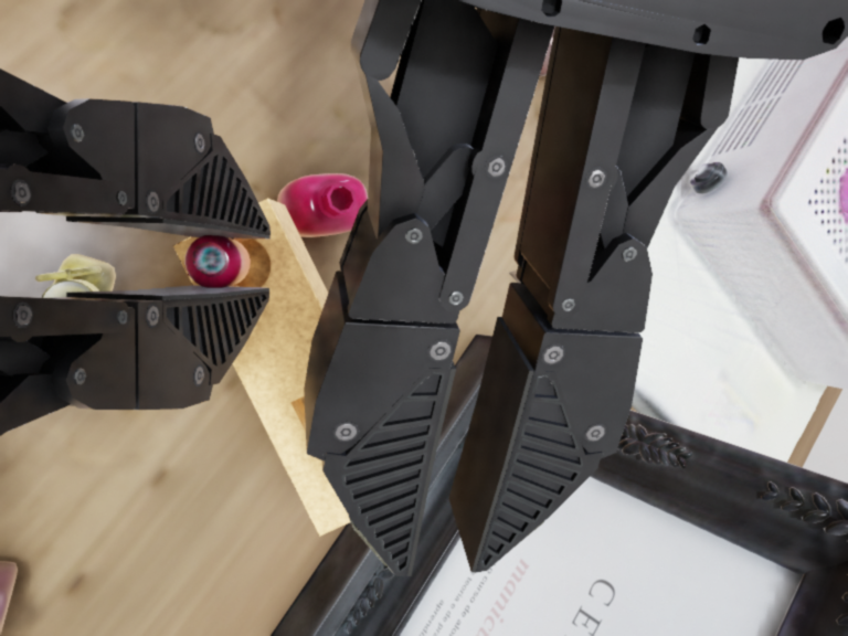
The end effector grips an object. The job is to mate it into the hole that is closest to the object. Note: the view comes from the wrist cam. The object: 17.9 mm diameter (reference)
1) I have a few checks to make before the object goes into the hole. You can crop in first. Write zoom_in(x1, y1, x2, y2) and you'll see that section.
zoom_in(110, 140, 300, 330)
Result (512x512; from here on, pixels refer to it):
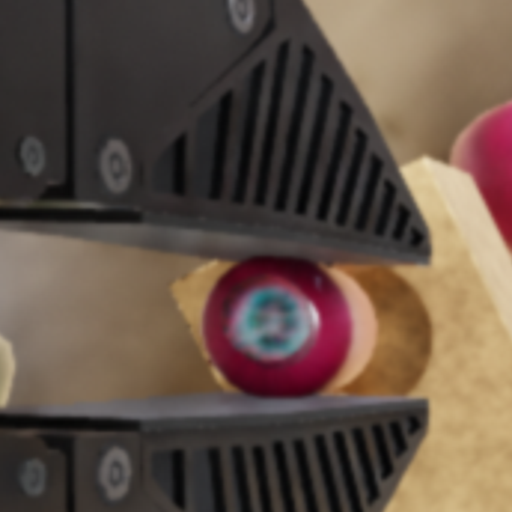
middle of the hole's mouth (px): [358, 337]
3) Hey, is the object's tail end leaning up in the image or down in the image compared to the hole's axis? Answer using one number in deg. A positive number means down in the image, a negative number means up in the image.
0
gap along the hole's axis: 5.4 mm
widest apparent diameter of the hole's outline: 152 px
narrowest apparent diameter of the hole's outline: 147 px
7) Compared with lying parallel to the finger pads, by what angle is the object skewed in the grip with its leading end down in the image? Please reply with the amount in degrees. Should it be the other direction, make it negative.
0
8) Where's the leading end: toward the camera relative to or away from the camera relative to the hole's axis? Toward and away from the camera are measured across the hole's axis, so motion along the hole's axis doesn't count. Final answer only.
away
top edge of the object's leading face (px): [310, 263]
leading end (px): [310, 328]
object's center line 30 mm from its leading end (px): [281, 327]
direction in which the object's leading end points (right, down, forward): [-0.20, -0.08, 0.98]
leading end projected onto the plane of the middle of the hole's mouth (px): [323, 329]
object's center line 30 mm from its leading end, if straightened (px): [222, 325]
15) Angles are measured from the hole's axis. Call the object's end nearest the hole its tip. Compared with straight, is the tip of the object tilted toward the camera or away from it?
The tip is tilted 13° away from the camera.
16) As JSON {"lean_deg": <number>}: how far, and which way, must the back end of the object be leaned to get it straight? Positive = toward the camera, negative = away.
{"lean_deg": -13}
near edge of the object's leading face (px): [377, 330]
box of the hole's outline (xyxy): [284, 261, 432, 412]
